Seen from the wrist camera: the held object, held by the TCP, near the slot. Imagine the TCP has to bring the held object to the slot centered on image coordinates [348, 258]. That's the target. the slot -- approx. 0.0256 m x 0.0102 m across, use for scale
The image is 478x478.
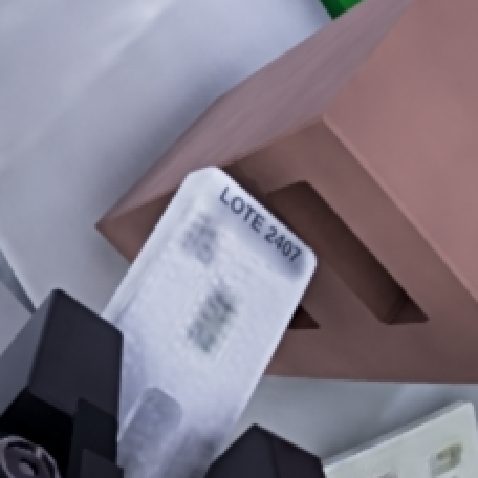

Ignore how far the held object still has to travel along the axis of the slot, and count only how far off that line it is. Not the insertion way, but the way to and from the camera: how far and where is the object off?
2 mm too close to the camera
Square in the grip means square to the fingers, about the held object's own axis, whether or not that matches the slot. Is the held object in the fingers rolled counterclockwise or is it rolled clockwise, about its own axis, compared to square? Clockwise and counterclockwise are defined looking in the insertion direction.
Clockwise
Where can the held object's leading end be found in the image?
(258, 212)
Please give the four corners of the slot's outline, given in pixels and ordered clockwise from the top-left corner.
(263, 194), (305, 178), (432, 321), (383, 325)
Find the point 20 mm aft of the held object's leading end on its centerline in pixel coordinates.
(182, 350)
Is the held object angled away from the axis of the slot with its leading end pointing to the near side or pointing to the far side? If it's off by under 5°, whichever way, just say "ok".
ok
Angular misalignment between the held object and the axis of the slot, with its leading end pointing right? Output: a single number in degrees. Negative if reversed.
-10
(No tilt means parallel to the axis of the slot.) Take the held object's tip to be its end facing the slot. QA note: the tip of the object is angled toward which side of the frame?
Left
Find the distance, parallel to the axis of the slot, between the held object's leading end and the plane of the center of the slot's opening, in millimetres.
3 mm
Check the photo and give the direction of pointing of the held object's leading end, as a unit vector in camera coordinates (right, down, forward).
[0.48, -0.74, 0.46]
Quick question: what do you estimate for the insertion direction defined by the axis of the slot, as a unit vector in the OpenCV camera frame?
[0.63, -0.64, 0.44]
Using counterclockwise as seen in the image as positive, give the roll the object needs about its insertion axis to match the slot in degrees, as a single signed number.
7
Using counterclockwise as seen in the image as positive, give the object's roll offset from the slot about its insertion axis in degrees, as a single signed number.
-7
